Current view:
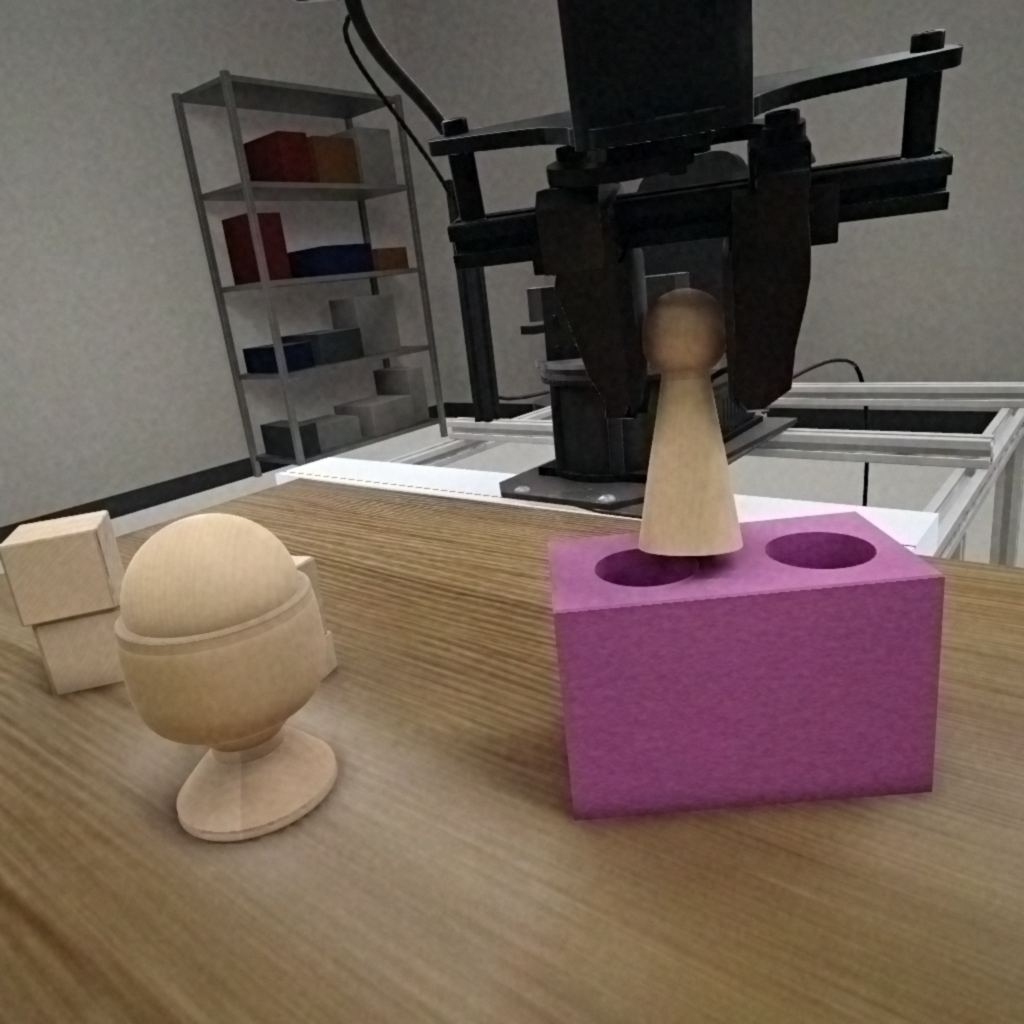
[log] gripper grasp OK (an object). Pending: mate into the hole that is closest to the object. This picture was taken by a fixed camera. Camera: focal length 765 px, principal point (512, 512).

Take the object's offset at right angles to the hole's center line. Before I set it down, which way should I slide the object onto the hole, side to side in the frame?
Left
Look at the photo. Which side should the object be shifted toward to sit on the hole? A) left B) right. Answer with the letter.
A
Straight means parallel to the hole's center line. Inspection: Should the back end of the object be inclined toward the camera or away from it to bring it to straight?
The back end should be inclined 11° toward the camera.
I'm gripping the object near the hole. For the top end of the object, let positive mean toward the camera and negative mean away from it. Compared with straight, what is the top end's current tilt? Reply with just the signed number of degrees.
-11
